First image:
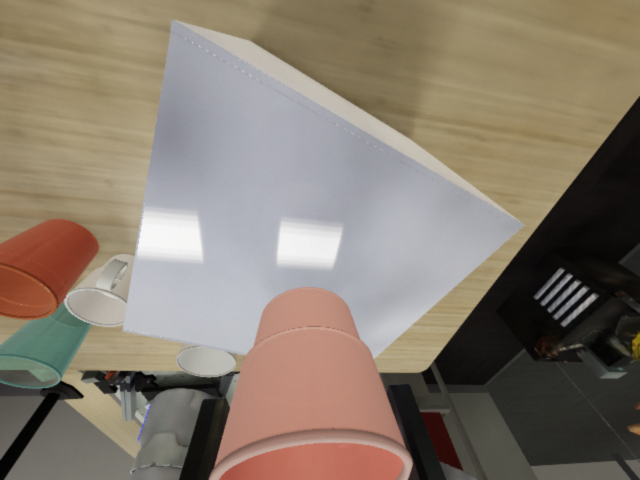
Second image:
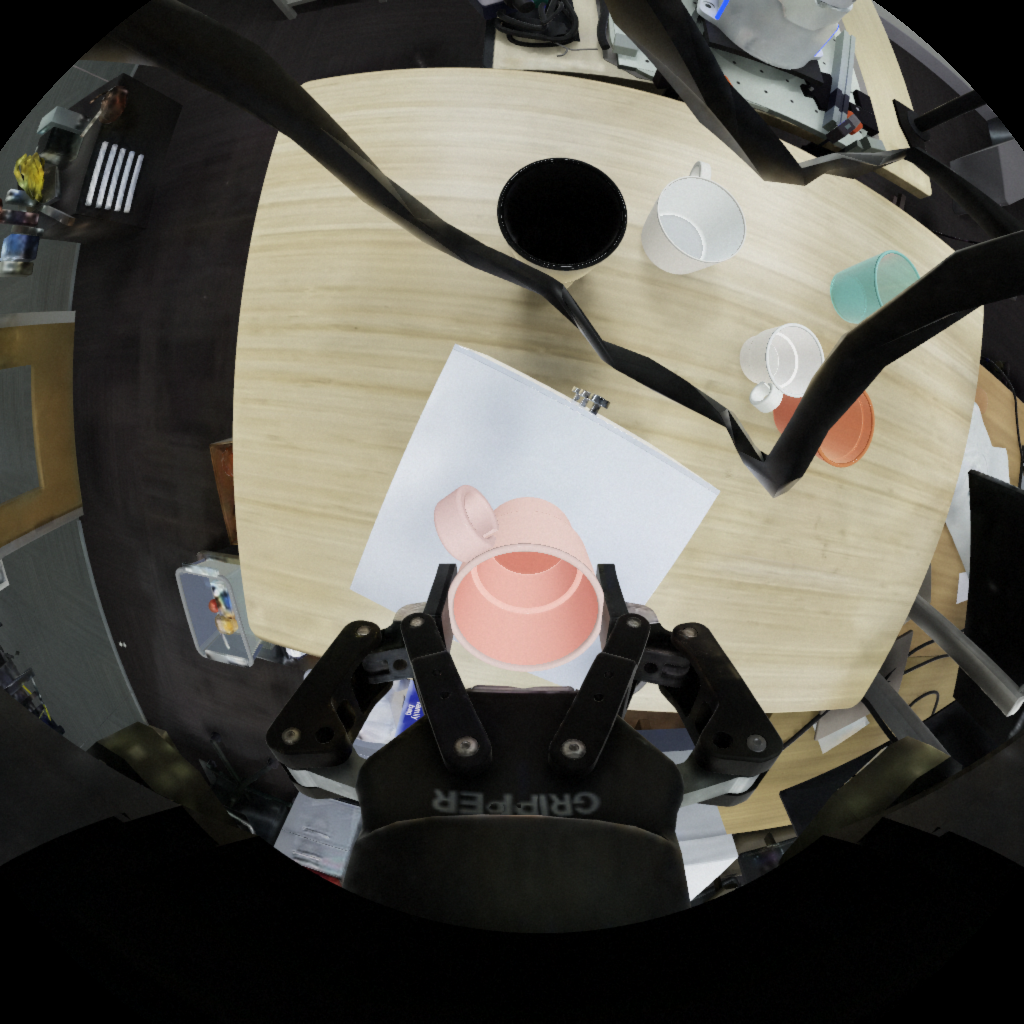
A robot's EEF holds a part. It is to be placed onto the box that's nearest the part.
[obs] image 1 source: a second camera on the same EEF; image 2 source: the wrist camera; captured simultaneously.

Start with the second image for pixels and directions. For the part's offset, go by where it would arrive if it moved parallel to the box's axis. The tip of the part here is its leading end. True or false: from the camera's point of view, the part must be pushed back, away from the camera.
True
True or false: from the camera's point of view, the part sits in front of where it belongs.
True
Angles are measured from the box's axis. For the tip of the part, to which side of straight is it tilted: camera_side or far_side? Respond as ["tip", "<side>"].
["tip", "camera_side"]
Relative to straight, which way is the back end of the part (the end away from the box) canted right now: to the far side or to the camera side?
Far side
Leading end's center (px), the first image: [306, 319]
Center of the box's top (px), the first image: [306, 282]
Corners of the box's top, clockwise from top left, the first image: [170, 17], [526, 224], [354, 376], [121, 331]
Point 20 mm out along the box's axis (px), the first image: [308, 312]
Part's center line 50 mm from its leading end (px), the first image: [311, 426]
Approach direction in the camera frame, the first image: [-0.08, -0.59, 0.81]
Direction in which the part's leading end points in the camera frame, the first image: [-0.08, -0.51, 0.86]
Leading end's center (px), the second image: [527, 537]
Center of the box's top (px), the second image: [526, 545]
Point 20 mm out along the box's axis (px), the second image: [525, 559]
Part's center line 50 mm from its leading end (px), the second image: [526, 592]
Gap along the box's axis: 16.0 mm
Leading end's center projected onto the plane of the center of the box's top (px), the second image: [528, 526]
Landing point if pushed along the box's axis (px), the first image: [305, 296]
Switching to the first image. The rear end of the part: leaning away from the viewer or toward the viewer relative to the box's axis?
Toward
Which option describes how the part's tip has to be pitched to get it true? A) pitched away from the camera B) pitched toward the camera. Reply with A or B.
B
